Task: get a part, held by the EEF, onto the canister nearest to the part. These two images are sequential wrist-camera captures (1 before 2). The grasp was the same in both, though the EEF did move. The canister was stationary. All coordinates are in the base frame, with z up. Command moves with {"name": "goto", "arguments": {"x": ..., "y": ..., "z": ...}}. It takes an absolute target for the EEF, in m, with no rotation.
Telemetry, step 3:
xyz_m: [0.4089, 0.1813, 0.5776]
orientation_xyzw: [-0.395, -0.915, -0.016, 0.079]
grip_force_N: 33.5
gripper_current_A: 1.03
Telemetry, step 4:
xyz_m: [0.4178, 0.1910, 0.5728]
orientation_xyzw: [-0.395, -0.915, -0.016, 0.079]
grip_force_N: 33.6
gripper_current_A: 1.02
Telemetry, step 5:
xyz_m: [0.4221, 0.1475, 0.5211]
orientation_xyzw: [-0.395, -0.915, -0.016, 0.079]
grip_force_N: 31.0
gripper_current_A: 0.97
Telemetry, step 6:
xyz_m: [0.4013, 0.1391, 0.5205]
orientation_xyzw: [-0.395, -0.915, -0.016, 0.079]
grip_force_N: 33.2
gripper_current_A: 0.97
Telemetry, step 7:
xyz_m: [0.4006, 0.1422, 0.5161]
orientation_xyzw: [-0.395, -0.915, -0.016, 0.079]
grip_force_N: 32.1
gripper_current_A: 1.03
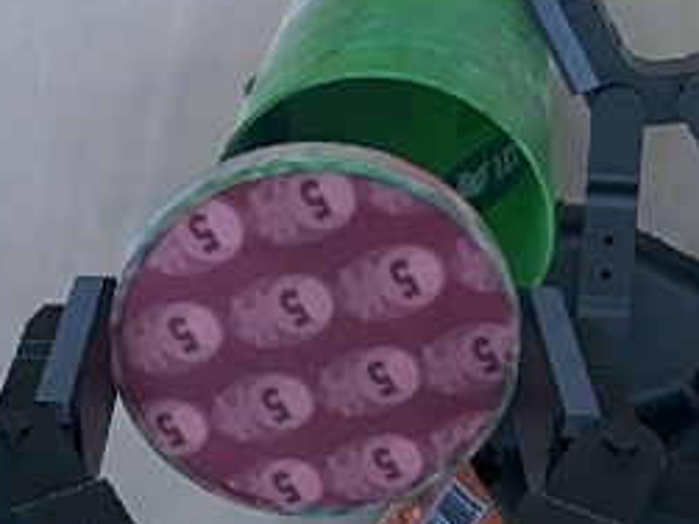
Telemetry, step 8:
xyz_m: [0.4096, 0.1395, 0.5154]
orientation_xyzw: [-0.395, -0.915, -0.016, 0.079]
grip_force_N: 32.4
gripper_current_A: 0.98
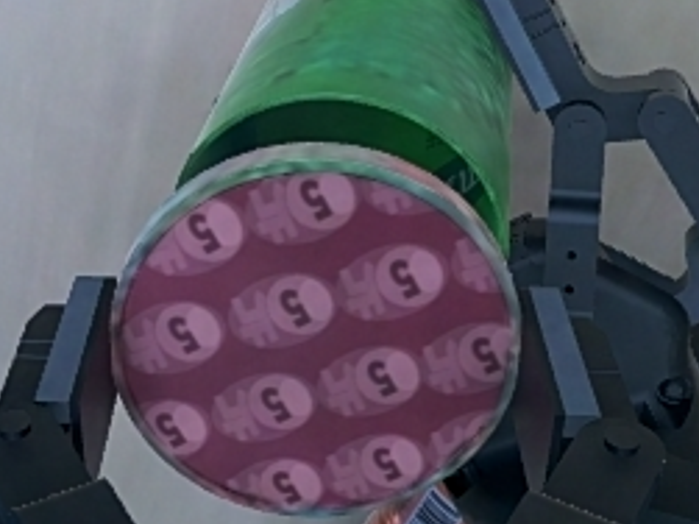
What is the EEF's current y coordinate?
0.1395

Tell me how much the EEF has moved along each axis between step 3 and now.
[0.0007, -0.0418, -0.0622]
